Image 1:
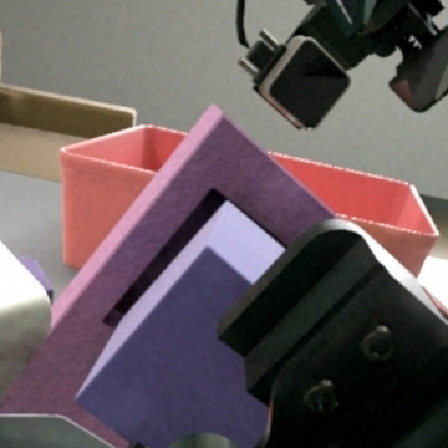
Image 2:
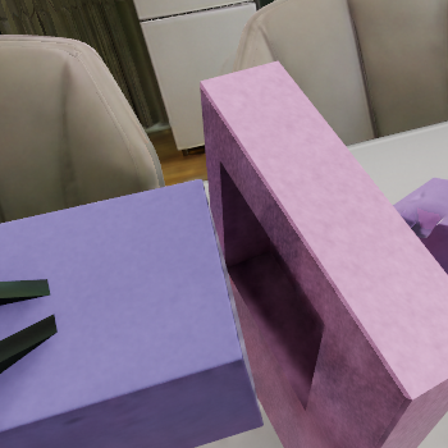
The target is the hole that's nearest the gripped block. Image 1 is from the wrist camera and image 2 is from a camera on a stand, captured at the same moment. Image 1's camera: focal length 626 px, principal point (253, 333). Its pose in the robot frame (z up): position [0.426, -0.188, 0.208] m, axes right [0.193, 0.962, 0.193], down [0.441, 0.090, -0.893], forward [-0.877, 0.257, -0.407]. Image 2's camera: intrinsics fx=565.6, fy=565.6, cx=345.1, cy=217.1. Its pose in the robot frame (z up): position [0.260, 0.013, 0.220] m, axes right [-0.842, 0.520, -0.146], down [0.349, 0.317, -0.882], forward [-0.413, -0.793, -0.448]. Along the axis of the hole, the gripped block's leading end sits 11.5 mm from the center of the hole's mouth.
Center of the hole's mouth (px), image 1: (225, 304)
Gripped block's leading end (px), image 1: (238, 315)
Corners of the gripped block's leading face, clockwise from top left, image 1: (229, 196), (357, 311), (244, 418), (121, 319)
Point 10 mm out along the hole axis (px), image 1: (229, 315)
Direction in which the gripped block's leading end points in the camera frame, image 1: [0.06, -0.38, 0.92]
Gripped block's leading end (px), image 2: (234, 306)
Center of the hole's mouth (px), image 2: (264, 291)
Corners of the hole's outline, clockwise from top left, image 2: (219, 156), (325, 326), (305, 411), (225, 268)
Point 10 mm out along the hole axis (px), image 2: (236, 303)
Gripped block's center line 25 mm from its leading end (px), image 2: (152, 328)
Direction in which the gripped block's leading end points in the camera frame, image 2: [0.95, -0.23, 0.20]
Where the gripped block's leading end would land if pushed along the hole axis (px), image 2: (267, 291)
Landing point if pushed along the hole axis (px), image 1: (232, 302)
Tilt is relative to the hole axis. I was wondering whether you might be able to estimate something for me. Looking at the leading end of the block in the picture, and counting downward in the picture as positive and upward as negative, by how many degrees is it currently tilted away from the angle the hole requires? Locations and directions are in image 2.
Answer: +9°
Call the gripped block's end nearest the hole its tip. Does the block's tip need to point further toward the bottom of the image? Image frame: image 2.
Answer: No
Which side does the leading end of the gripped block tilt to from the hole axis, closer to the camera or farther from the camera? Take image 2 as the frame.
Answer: Closer
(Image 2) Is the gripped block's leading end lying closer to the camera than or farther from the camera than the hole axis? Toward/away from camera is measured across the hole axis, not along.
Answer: Closer
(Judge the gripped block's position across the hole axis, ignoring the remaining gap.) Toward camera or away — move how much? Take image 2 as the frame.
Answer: 2.8 mm away from the camera.
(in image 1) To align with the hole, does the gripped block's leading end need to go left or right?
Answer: Left
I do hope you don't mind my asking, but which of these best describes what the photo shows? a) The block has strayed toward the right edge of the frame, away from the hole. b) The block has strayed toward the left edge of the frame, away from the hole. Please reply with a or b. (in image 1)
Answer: a
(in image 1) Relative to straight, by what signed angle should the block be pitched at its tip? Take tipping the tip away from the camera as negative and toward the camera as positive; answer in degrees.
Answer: +9°
